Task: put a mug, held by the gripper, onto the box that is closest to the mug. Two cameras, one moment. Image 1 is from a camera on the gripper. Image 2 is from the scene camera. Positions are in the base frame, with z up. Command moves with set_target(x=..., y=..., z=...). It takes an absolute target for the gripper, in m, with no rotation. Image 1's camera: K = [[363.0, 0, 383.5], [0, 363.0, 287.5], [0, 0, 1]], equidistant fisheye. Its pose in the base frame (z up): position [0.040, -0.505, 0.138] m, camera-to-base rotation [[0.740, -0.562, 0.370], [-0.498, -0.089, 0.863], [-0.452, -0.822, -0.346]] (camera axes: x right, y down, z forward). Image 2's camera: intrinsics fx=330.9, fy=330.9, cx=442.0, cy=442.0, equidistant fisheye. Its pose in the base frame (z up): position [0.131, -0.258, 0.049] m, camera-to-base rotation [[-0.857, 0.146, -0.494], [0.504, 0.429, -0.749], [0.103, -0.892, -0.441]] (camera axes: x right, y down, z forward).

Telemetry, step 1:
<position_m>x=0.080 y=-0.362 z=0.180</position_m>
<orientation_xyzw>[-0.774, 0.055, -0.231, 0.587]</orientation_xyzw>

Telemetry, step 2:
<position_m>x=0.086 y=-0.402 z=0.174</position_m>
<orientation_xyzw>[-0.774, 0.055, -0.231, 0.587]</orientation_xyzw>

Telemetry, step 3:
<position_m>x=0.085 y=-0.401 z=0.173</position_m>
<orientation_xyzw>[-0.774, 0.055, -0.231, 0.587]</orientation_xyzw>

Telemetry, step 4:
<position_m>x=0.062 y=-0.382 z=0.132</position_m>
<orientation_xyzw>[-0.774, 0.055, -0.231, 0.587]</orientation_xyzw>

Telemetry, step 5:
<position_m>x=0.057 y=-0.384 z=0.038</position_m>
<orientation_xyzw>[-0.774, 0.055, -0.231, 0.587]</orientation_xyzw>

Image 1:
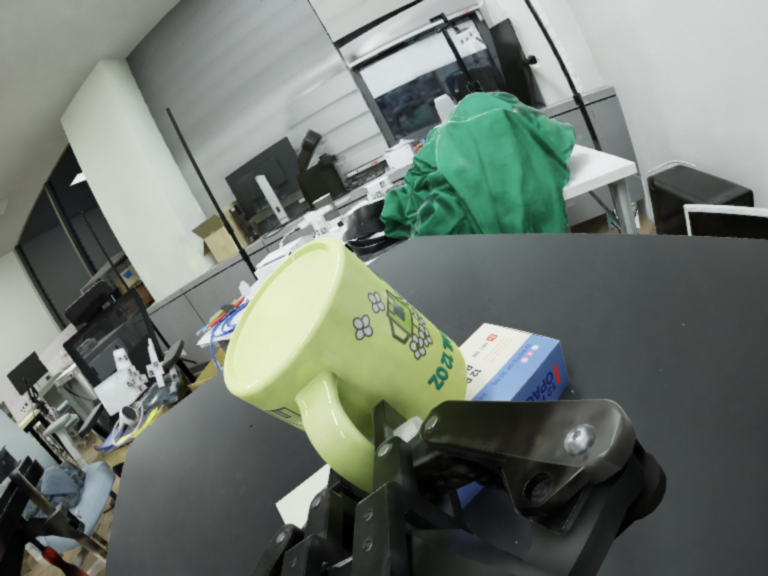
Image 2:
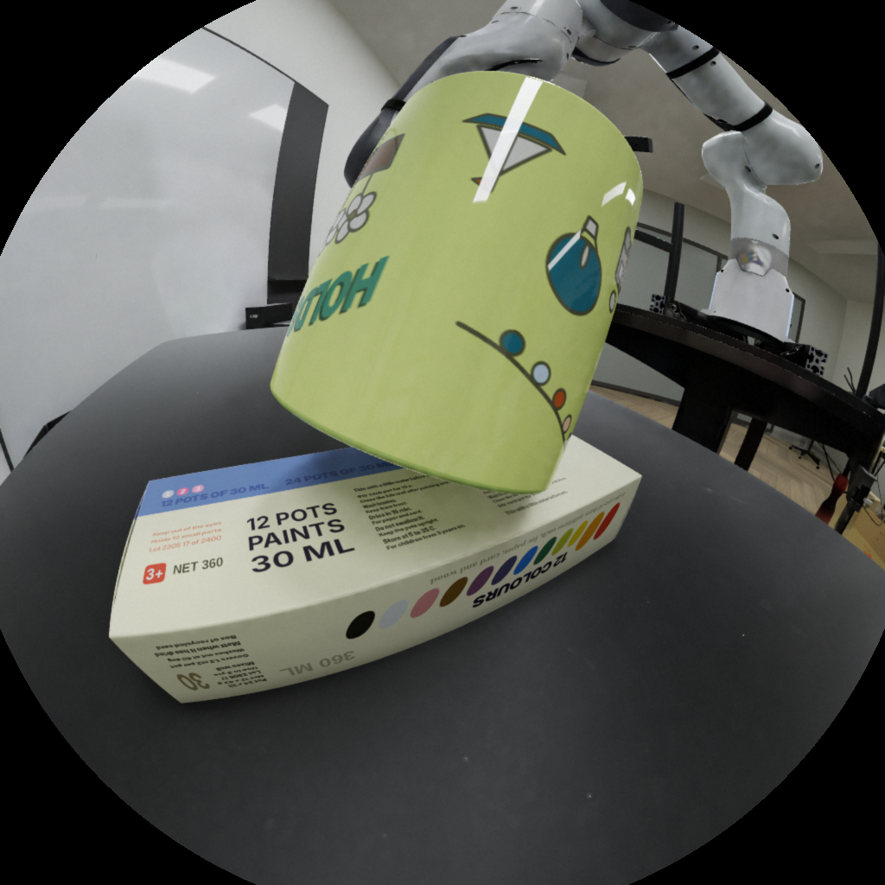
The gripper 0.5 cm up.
set_target(x=0.057, y=-0.384, z=0.043)
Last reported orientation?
[-0.774, 0.055, -0.231, 0.587]
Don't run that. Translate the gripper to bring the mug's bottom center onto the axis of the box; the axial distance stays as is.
set_target(x=0.052, y=-0.389, z=0.038)
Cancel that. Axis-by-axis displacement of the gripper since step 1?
x=-0.023 y=-0.022 z=-0.142
